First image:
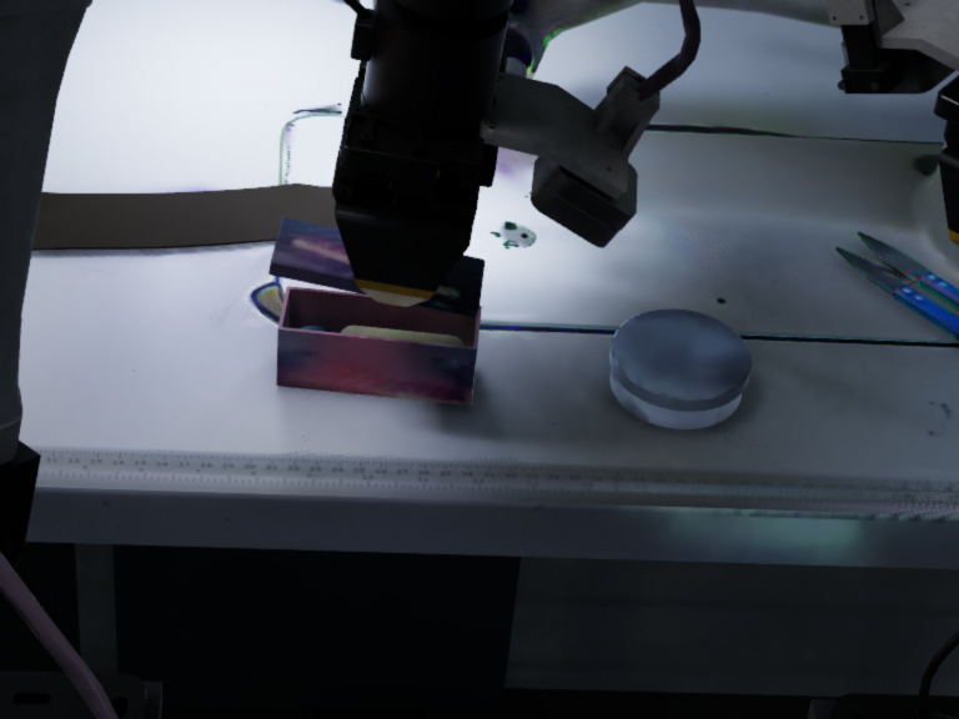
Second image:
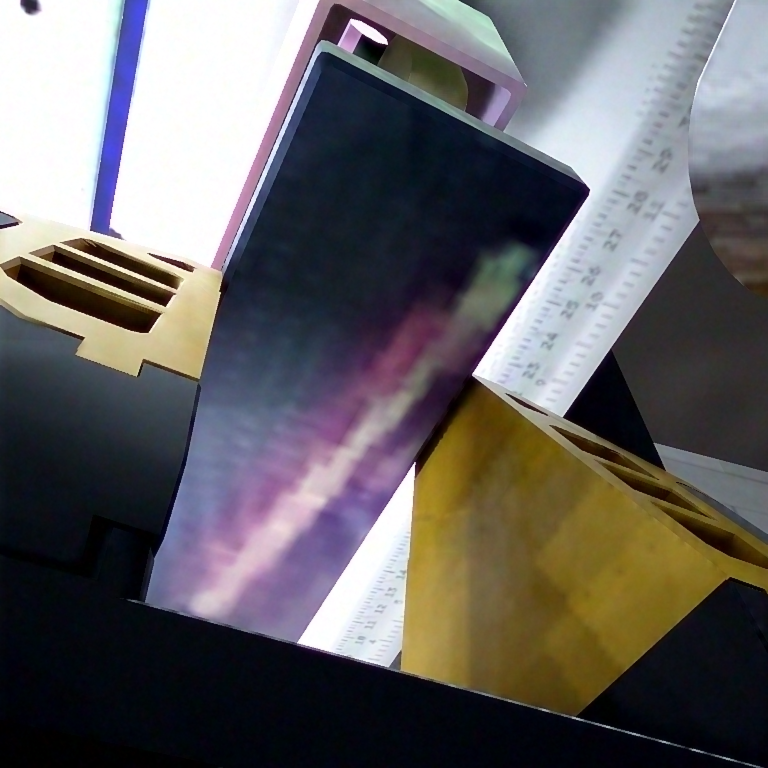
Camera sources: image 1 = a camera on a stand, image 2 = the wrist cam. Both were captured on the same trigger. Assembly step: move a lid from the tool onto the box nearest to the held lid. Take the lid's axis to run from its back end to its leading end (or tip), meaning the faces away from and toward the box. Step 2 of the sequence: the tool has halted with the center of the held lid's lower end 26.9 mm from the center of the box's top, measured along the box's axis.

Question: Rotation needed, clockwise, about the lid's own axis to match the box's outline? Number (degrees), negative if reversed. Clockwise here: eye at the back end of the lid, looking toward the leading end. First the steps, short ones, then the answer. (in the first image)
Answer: Across its leading end, its midline runs from [274, 251] to [479, 294]
Matched to the box, that would run from [273, 252] to [479, 293]
So it's rolled about 1° clockwise
So: -1
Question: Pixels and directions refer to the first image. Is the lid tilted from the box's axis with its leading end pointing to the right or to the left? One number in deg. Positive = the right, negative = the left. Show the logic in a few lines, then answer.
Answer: Leading end at [377, 273]
10 mm back along its center line: [380, 256]
If it were straight, that would be at [378, 256]
The difference has a component of 2.6 px to the right
At about 2.16 px/mm, that's 2.6 / 2.16 = 1.2 mm
Its back end leans asin(1.2 / 10) = 7° that way, so its leading end points to the left
So: -7
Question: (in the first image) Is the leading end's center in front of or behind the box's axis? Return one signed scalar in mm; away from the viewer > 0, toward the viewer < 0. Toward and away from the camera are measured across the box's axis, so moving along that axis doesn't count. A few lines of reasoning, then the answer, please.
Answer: The first image: leading end at [377, 273], box at [380, 317]
The second image: leading end at [298, 405], box at [305, 291]
Let g be the gap along the axis, d the offset away from the first image's camera, and s the offset to the right in the first image
s ≈ -2.8 mm
In the first image it looks 20.6 mm out along the axis: 0.78 g + 0.63 d = 20.6
In the second image it looks -0.3 mm across the axis (right is positive): -0.96 d + 0.29 s = -0.3
Solving: g = 26.8 mm, d = -0.5 mm
So: -0.5
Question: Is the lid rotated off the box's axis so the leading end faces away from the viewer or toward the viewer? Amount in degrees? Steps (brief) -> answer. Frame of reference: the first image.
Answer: If it were straight, the lid would be seen about 52° from end-on
It's seen about 54° from end-on
Its back end leans 54 - 52 = 2° away from the viewer, so its leading end points toward the viewer
So: Toward, 2 degrees
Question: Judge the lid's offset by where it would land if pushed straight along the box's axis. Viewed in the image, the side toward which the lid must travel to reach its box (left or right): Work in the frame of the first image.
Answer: Right
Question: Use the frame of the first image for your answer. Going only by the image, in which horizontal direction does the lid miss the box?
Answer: Leftward
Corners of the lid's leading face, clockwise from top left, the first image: [279, 229], [482, 271], [476, 317], [268, 274]
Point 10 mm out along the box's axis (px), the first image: [381, 301]
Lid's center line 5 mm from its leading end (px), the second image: [297, 424]
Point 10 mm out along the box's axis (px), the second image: [304, 324]
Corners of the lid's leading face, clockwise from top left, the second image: [320, 36], [577, 170], [285, 632], [89, 580]
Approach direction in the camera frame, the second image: [-0.05, -0.65, 0.76]
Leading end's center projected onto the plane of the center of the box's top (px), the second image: [303, 304]
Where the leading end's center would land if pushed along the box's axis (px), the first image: [374, 318]
